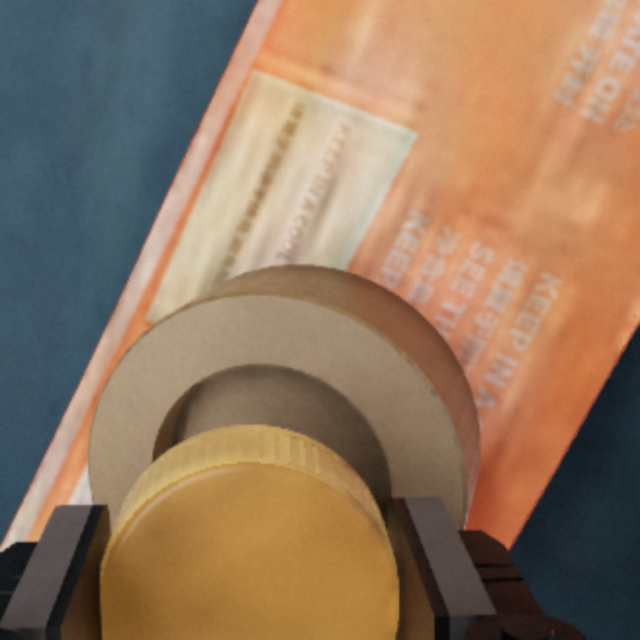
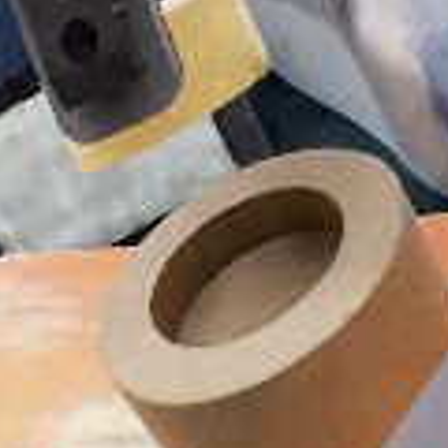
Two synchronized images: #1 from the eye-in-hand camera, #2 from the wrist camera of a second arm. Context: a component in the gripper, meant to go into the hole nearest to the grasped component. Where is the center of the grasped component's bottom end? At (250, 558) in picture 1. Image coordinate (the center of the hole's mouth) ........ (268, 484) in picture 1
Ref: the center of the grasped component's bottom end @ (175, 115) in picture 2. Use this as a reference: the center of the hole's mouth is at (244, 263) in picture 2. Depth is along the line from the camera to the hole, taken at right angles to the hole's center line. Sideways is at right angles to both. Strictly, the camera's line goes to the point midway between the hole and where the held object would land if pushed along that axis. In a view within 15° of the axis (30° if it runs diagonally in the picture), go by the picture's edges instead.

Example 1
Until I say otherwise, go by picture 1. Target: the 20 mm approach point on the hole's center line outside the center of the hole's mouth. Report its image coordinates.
(232, 531)

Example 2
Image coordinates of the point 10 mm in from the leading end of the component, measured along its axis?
(249, 586)

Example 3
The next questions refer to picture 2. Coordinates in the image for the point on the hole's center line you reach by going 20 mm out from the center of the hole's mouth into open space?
(192, 170)

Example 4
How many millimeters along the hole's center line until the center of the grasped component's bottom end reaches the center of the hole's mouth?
27.9 mm

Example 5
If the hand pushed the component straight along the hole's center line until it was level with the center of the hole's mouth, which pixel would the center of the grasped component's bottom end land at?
(245, 246)

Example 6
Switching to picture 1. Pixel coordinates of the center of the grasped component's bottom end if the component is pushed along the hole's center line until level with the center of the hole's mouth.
(297, 488)

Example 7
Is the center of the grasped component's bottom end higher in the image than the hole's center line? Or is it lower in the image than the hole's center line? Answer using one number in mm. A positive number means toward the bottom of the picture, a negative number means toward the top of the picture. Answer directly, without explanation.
+0.2

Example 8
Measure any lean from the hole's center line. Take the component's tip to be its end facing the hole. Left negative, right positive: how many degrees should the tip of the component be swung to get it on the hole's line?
16°

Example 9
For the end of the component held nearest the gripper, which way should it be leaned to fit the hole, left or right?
left

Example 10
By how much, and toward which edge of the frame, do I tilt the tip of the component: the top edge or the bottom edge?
4° toward the top edge

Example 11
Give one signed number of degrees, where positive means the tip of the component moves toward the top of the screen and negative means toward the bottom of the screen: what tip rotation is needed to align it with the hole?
4

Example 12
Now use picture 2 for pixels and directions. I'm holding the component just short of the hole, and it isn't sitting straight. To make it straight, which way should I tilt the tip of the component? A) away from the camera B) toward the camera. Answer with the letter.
A

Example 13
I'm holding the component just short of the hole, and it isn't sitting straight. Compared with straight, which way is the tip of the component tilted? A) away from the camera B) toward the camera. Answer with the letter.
B
